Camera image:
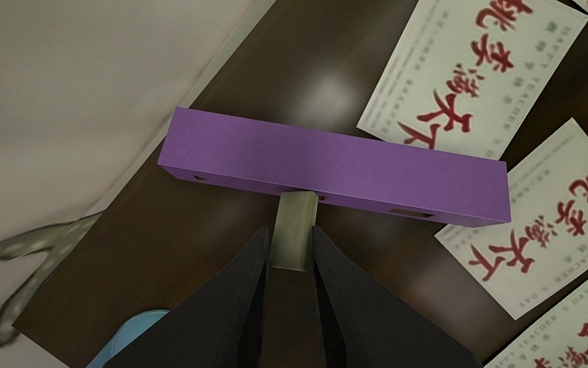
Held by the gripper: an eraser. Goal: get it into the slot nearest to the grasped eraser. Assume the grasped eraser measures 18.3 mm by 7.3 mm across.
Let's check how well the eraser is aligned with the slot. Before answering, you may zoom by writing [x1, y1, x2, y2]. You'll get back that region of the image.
[230, 160, 360, 290]
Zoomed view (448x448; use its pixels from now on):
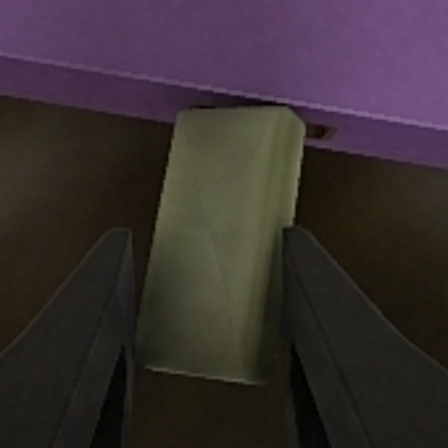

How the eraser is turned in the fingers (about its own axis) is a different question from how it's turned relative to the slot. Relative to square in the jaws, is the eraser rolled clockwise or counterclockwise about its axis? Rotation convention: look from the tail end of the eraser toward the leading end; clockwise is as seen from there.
counterclockwise

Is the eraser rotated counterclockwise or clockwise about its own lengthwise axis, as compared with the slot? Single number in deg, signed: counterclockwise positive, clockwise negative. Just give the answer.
31

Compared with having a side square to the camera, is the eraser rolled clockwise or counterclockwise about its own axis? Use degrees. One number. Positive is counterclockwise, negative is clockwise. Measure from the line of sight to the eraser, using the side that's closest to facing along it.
29

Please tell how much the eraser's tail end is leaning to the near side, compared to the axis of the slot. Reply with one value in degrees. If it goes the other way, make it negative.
6

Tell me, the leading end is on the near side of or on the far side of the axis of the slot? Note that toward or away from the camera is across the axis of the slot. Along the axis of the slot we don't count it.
near side

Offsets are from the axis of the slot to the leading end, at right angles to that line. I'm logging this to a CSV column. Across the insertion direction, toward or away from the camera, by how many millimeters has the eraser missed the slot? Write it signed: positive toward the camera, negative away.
9
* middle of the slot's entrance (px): (261, 123)
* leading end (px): (241, 114)
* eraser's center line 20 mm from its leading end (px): (219, 251)
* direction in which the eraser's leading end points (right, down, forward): [0.16, -0.91, 0.37]
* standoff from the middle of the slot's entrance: 1 mm
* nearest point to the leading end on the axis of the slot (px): (260, 132)
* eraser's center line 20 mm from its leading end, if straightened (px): (219, 253)
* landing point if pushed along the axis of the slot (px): (242, 105)
